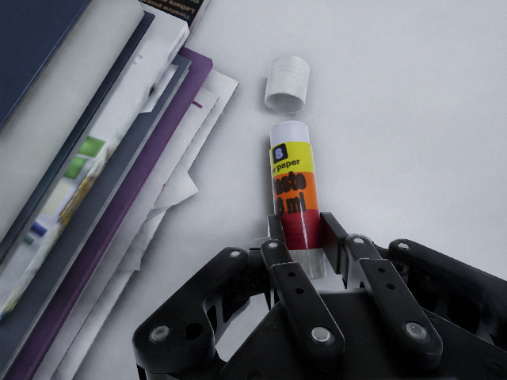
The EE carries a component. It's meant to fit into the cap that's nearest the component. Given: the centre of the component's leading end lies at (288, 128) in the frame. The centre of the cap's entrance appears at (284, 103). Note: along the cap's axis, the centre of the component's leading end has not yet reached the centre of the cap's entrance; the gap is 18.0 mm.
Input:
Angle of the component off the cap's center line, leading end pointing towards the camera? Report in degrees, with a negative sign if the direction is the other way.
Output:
-1
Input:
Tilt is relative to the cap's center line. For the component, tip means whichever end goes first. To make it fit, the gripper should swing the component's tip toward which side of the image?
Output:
Right
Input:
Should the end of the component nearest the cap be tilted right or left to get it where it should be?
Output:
right
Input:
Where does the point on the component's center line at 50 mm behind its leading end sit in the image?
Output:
(295, 197)
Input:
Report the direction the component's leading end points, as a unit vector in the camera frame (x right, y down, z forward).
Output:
[-0.06, -0.98, 0.20]
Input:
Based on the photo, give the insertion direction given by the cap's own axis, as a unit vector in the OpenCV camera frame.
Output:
[0.16, -0.97, 0.17]
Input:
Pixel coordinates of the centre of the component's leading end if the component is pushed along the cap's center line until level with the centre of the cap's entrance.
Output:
(291, 104)
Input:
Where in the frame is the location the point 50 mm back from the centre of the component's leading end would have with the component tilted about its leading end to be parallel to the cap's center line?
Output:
(278, 196)
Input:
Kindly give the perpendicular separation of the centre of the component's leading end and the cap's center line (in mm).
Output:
5.6 mm
